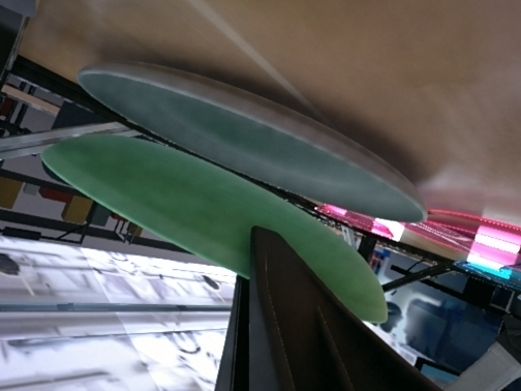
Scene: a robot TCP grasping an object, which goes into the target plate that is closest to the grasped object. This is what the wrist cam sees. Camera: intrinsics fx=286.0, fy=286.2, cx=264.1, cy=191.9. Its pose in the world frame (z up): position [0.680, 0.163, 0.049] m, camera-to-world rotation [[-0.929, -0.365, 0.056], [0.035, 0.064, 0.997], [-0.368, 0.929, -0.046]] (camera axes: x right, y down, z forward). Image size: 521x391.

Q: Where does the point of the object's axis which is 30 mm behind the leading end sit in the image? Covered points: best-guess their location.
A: [231, 220]
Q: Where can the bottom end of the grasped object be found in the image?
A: [247, 187]
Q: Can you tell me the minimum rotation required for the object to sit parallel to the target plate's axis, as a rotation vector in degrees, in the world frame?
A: [-2, -4, 0]
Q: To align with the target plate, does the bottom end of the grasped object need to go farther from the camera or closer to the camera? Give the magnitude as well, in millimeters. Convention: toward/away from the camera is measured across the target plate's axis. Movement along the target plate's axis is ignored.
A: Can't tell exactly from this view: somewhere between 12.0 mm closer and 18.0 mm farther. I'd look again from closer, or from another side.
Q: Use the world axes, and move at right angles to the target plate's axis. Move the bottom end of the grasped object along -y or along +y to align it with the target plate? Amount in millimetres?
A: Hard to tell from this view: somewhere between 3.0 mm -y and 18.0 mm +y. I'd look again from closer, or from another side.
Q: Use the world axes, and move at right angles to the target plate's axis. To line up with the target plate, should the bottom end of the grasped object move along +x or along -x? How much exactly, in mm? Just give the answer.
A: +x, 2.7 mm
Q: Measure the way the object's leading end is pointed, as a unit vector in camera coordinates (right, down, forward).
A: [0.44, -0.89, 0.08]
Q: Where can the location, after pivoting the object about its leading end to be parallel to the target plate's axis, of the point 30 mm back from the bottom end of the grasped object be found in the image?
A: [233, 221]
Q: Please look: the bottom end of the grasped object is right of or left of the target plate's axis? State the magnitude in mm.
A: right, 2.0 mm
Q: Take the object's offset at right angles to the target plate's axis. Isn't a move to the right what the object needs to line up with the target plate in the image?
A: No
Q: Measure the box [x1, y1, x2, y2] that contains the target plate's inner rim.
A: [80, 75, 422, 222]
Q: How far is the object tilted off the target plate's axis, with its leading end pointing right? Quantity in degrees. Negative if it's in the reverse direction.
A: 5
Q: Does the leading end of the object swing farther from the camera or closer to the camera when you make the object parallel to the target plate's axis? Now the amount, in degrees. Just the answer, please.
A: closer, 2 deg
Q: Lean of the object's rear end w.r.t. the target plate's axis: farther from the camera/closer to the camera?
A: closer
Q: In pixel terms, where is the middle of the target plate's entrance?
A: [253, 164]
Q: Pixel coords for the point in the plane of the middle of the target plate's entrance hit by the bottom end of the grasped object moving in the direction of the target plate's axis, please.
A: [256, 165]
